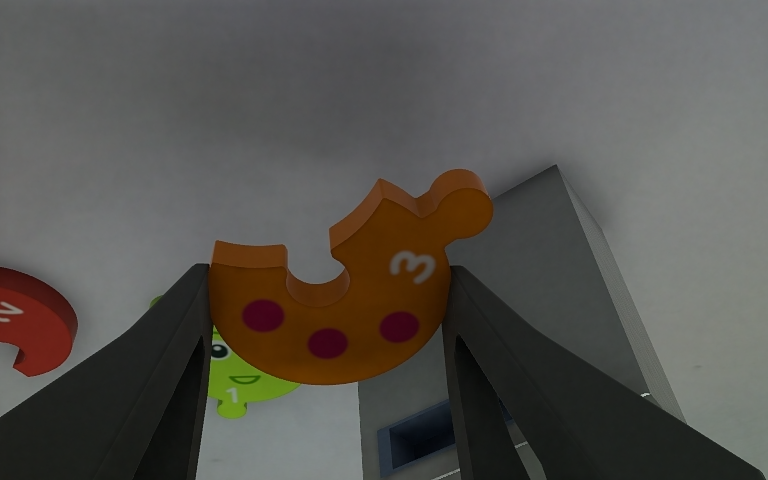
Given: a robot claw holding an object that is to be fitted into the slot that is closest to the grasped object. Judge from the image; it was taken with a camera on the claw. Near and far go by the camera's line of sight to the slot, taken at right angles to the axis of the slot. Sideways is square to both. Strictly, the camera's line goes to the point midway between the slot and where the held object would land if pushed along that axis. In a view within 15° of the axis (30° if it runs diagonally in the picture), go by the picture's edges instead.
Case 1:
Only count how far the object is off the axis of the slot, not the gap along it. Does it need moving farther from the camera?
No.
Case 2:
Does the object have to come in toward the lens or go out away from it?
in
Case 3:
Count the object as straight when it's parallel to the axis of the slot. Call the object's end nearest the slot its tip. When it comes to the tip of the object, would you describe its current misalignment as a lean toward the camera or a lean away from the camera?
Toward
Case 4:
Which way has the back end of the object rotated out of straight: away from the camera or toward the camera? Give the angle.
Away from the camera, 4°
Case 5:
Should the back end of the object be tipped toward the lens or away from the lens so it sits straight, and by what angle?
Toward the lens, 4°
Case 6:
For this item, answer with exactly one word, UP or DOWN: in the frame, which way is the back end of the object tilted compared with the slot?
UP
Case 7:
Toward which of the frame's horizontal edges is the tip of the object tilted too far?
Toward the bottom edge
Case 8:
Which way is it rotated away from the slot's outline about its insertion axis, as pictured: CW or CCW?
CCW
